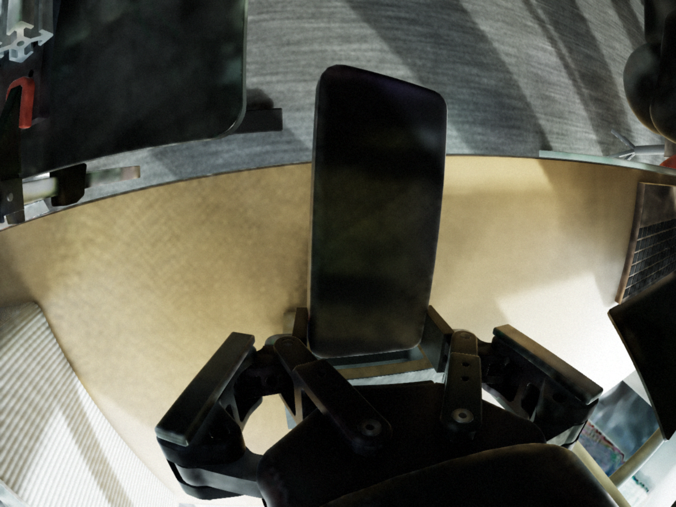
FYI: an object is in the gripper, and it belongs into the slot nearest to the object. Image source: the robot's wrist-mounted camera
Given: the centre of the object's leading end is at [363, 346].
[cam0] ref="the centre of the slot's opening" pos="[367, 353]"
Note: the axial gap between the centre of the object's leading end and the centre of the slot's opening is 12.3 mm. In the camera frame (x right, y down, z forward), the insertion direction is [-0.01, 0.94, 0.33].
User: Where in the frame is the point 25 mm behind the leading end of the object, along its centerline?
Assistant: [367, 308]
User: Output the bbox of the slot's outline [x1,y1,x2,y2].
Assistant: [311, 337, 425, 370]
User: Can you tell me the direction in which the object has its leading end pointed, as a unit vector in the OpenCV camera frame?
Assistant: [-0.04, 0.94, 0.33]
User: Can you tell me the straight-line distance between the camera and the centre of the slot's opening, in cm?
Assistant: 18.7 cm
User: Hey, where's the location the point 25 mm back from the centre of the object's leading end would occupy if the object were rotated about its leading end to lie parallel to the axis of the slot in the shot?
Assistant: [366, 308]
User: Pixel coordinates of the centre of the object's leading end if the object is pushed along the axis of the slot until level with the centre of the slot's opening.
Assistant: [362, 362]
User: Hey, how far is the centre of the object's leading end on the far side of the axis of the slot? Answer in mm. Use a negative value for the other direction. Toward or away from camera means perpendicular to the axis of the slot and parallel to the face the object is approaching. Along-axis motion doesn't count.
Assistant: -9.0
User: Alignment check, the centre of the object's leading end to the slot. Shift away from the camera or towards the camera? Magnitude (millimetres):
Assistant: 9.0 mm away
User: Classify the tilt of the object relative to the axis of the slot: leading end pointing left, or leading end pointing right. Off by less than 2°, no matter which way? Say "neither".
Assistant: neither
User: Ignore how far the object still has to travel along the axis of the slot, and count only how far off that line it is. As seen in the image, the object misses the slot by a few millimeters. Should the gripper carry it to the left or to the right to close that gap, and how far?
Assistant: To the right, 2.8 mm
